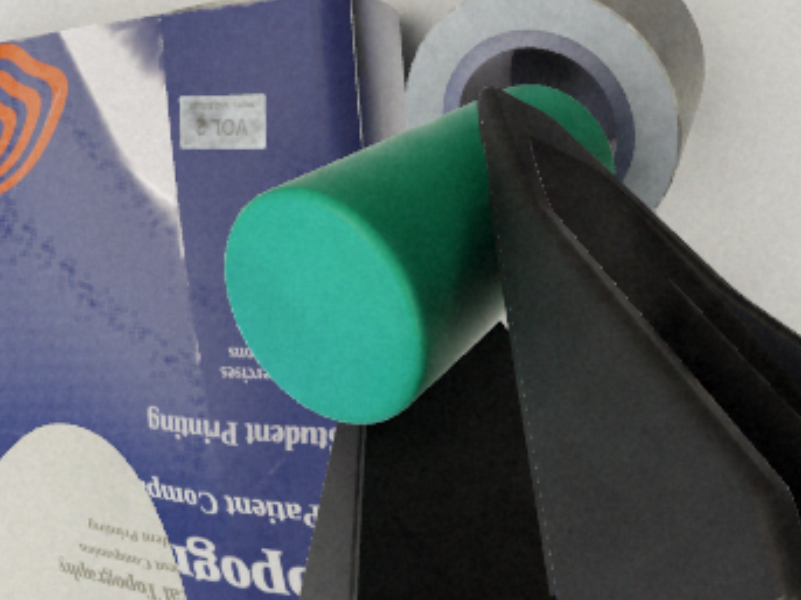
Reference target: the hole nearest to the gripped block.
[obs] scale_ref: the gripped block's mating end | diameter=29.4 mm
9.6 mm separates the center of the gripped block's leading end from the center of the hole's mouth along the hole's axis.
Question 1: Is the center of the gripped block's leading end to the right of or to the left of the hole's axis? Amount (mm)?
right, 3.6 mm
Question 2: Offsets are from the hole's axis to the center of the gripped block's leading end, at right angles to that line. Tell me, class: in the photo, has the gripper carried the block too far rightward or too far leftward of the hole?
It has carried it too far rightward.
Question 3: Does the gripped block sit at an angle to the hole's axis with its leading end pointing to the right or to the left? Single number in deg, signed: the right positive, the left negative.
7
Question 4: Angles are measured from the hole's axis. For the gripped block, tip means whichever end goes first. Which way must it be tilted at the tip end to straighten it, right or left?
left
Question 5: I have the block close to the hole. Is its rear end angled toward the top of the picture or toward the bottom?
Top
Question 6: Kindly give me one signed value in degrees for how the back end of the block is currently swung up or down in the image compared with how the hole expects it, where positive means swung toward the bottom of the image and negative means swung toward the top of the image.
-6°
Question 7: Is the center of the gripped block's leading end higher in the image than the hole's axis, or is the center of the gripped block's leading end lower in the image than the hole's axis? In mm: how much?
lower, 2.8 mm
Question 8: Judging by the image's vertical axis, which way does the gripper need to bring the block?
Up
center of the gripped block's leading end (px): (537, 165)
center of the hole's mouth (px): (535, 128)
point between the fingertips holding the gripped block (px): (463, 169)
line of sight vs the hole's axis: 27 deg
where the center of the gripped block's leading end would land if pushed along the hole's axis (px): (553, 145)
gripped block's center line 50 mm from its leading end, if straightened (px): (412, 327)
